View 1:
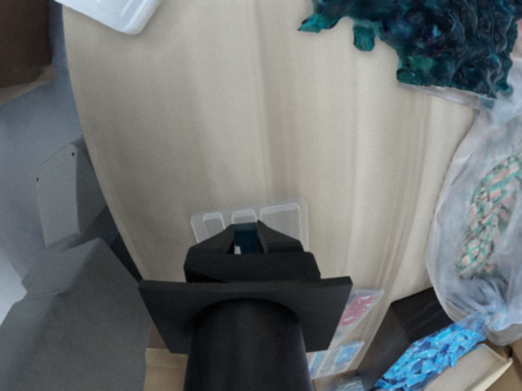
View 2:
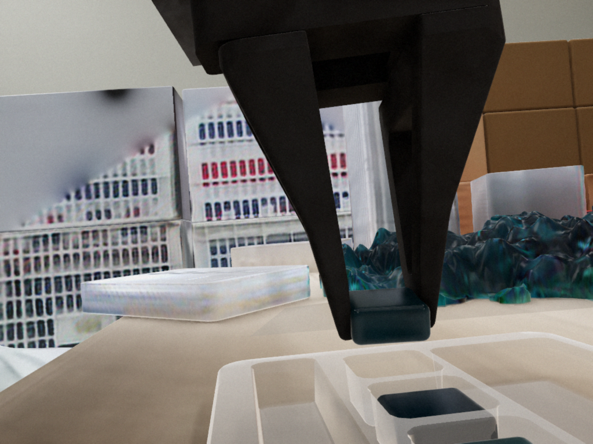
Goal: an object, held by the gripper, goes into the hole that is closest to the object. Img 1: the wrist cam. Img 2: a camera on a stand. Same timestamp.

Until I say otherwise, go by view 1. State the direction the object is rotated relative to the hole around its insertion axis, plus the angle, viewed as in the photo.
clockwise, 5.8°

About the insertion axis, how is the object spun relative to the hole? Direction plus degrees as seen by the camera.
CW 5.8°

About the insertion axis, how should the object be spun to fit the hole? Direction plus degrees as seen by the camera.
CCW 5.8°

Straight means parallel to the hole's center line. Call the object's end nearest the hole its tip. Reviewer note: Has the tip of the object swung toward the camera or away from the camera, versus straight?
The tip has swung 8.7° toward the camera.

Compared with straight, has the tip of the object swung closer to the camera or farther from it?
closer

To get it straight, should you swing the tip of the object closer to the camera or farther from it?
farther

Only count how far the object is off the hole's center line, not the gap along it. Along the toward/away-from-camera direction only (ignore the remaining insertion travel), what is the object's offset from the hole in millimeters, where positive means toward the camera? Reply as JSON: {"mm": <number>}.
{"mm": 2.3}

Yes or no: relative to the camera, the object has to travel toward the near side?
No
